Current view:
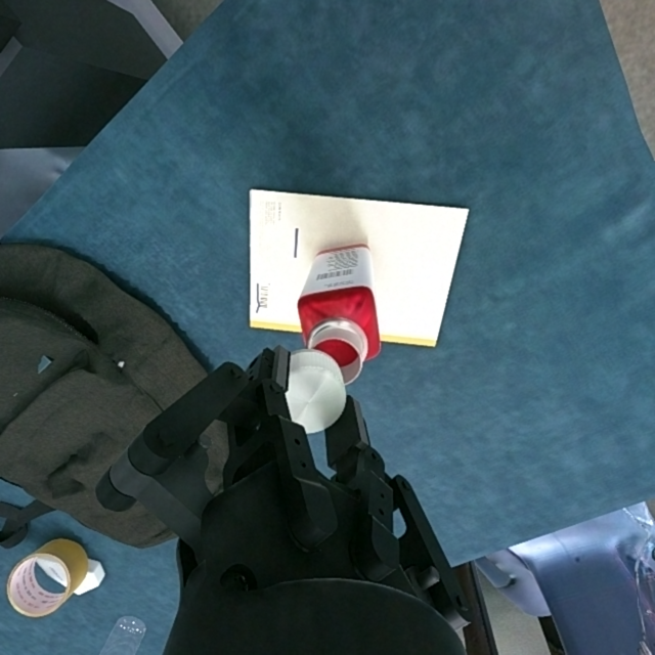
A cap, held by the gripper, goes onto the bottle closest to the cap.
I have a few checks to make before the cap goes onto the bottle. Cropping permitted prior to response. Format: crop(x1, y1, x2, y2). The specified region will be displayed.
crop(240, 300, 430, 490)
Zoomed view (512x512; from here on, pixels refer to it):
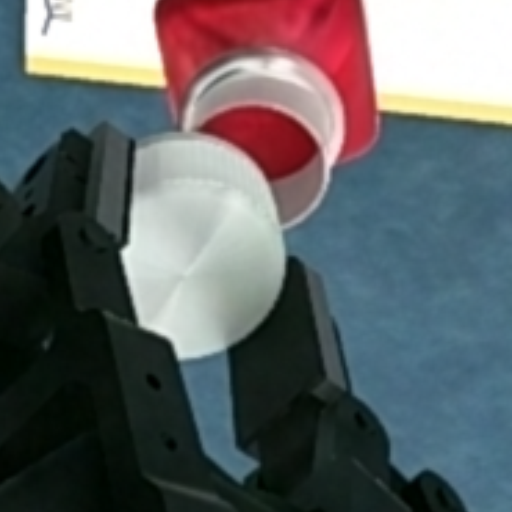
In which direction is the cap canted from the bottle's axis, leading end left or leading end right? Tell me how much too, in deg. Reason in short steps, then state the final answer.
Leading end at (176, 222)
10 mm back along its center line: (180, 247)
If it were straight, that would be at (169, 250)
The difference has a component of 10.3 px right
At about 5.08 px/mm, that's 10.3 / 5.08 = 2.0 mm
Its tail end leans asin(2.0 / 10) = 12° that way, so its leading end points left
So: left, 12°
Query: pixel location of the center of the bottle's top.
(253, 169)
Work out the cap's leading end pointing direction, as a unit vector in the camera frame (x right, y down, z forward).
[-0.13, -0.37, 0.92]
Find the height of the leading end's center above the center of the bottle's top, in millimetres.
24.6 mm
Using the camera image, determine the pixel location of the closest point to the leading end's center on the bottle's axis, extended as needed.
(244, 231)
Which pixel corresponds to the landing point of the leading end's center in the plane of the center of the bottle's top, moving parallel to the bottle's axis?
(191, 161)
